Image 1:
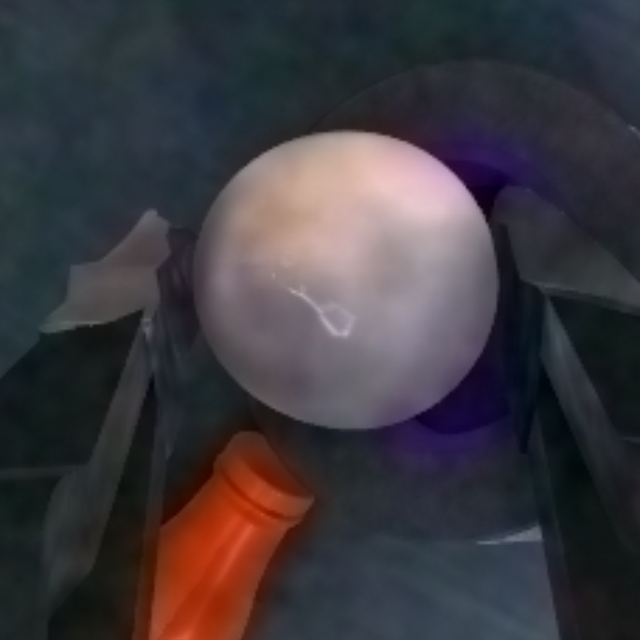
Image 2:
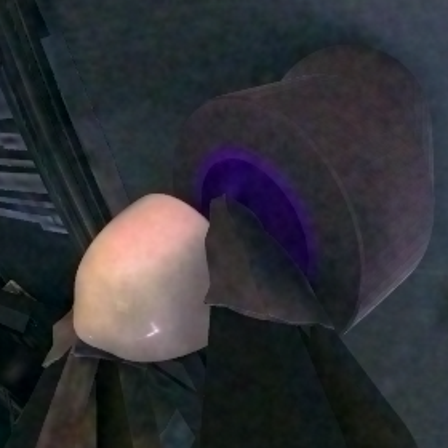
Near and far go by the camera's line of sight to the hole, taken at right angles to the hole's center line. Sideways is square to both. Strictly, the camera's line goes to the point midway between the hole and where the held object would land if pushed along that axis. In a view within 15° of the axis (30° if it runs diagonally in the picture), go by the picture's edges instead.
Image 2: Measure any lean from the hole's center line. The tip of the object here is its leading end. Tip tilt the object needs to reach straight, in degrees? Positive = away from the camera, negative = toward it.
-7.4°
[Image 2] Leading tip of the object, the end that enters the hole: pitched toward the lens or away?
Away
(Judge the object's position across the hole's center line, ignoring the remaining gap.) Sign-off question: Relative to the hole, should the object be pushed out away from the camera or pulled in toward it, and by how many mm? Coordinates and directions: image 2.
In toward the camera, 4.6 mm
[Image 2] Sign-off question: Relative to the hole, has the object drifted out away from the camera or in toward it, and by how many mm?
Out away from the camera, 4.6 mm
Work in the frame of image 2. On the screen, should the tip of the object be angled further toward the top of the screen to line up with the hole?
No
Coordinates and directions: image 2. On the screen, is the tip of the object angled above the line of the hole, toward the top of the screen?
Yes
